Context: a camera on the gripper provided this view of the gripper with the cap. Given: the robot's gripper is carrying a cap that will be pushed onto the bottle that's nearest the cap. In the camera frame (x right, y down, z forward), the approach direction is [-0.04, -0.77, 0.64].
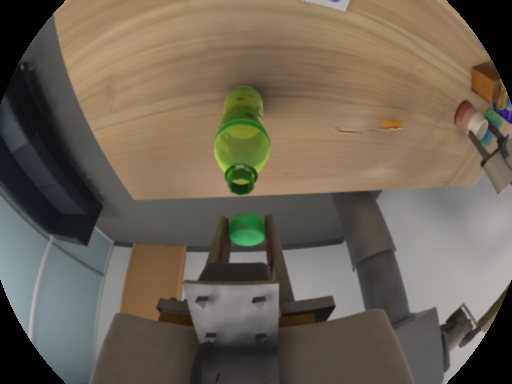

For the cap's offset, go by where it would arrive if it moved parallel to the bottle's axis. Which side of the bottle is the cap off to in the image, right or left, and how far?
Right, 6 mm
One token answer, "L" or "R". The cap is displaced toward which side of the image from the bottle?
R
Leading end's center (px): [247, 223]
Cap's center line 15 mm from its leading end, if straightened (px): [247, 238]
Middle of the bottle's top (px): [240, 186]
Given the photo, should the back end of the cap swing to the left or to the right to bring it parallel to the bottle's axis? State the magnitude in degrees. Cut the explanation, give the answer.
Right, 1.0°
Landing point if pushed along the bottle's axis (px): [246, 194]
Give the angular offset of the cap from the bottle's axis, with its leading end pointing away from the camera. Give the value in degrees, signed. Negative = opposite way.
3.3
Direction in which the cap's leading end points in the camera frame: [-0.02, -0.73, 0.69]
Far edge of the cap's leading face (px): [246, 231]
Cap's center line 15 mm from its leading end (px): [247, 238]
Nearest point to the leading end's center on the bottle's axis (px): [240, 216]
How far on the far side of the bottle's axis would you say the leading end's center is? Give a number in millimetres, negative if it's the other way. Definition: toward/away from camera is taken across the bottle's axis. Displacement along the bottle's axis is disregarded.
10
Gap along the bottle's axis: 32 mm
